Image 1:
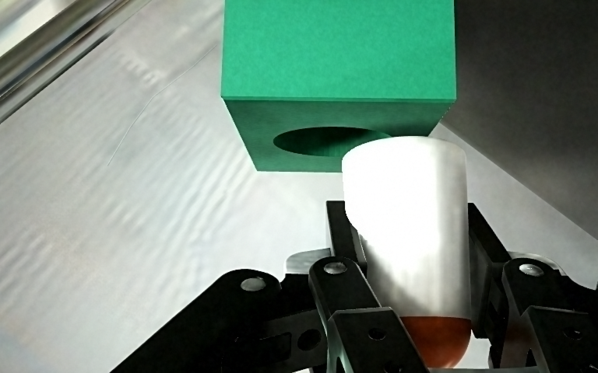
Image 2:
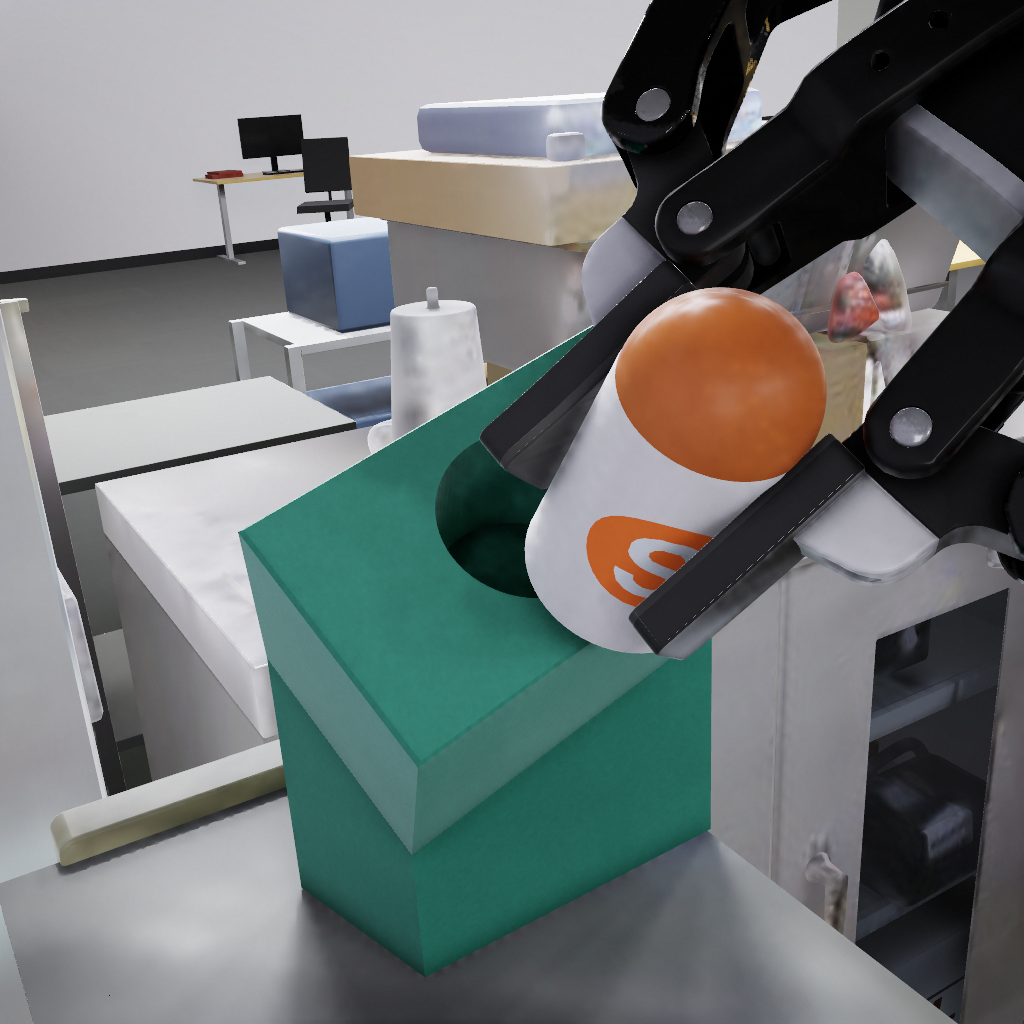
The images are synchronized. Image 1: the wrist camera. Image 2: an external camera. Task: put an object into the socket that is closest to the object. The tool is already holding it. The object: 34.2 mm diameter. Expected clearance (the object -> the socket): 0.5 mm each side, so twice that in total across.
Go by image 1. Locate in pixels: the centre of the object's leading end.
(402, 158)
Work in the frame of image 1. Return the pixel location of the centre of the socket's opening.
(333, 143)
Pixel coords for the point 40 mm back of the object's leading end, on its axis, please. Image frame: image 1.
(410, 302)
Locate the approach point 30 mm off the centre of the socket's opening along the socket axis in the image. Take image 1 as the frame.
(332, 247)
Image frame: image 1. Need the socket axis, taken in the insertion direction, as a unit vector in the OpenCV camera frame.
[0.02, -0.99, 0.17]
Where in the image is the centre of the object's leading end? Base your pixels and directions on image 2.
(621, 565)
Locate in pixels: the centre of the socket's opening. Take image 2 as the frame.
(533, 510)
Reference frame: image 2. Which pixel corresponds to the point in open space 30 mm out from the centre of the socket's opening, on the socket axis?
(554, 412)
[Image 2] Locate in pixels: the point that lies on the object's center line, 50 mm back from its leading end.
(729, 372)
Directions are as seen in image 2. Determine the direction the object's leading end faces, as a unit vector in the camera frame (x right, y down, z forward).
[-0.22, 0.56, 0.80]
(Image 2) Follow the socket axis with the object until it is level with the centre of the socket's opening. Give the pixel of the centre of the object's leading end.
(616, 578)
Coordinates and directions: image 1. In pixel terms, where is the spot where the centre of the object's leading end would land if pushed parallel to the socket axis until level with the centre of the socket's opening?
(402, 141)
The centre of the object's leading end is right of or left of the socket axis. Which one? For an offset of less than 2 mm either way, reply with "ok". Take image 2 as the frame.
right
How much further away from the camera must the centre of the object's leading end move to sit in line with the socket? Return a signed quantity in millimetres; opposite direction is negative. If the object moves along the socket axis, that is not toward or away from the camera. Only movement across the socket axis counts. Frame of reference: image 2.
9
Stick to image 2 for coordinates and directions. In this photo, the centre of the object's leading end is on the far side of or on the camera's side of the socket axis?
camera's side
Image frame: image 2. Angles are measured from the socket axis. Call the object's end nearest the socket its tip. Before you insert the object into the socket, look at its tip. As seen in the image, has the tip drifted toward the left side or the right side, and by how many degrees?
The left side, 5.9 degrees
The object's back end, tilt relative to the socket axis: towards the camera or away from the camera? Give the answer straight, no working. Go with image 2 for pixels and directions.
away
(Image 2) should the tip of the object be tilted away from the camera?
yes
